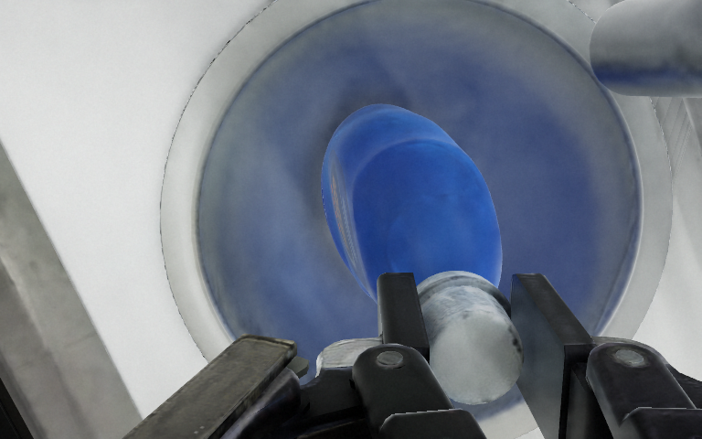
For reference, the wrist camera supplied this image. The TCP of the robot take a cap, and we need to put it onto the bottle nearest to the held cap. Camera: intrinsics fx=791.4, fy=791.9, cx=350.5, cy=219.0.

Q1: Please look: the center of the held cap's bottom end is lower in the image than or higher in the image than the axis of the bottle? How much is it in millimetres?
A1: 6.5 mm lower
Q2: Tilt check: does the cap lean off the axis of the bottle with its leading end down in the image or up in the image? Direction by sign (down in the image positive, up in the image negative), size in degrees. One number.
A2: 3
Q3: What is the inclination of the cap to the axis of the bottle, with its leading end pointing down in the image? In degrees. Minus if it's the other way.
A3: 3
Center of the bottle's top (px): (443, 267)
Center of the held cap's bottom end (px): (454, 325)
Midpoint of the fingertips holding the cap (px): (459, 315)
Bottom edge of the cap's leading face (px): (453, 380)
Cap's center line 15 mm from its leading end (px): (467, 344)
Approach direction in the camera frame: [-0.08, -0.18, 0.98]
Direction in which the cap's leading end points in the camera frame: [-0.05, -0.13, 0.99]
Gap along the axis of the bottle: 28.2 mm
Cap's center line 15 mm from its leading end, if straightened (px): (469, 348)
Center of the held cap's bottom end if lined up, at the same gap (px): (468, 297)
